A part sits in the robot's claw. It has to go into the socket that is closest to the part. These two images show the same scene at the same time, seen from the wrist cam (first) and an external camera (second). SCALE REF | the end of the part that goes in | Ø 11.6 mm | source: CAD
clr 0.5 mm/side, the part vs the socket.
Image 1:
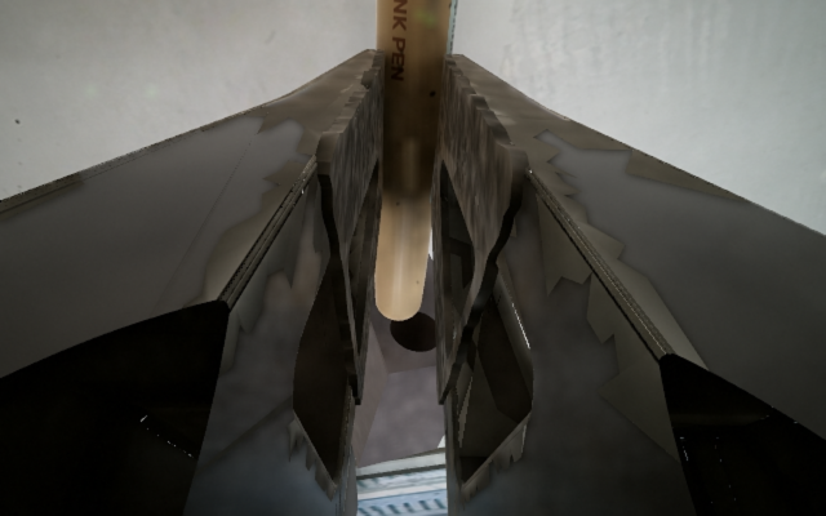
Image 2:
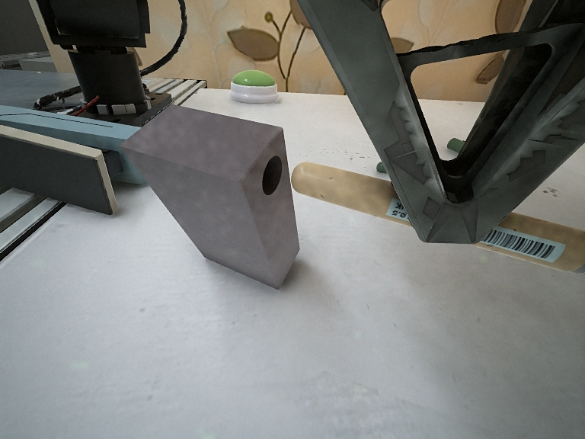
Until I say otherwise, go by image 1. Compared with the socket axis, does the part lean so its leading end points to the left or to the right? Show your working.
Leading end at (397, 312)
50 mm back along its center line: (411, 86)
If it were straight, that would be at (461, 102)
The difference has a component of 53.6 px to the left
At about 6.18 px/mm, that's 53.6 / 6.18 = 8.7 mm
Its tail end leans asin(8.7 / 50) = 10° that way, so its leading end points to the right
So: right
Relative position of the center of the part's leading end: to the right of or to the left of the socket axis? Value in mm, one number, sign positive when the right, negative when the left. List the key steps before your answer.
Leading end at (397, 312), socket at (415, 330)
Gap along the axis ≈ 4.3 mm
Pushed straight in, it lands at (394, 324)
Its miss has a component of 22.5 px to the left
Scale that way ≈ 4.24 px/mm
Offset = 22.5 / 4.24 = 5.3 mm
So: -5.3
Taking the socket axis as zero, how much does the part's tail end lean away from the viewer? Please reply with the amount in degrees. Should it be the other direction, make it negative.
3
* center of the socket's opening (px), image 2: (272, 175)
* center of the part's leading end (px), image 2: (292, 174)
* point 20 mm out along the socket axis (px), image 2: (333, 193)
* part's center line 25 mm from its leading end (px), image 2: (369, 195)
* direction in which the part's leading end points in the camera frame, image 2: [-0.95, -0.28, 0.15]
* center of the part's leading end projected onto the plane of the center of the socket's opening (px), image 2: (280, 171)
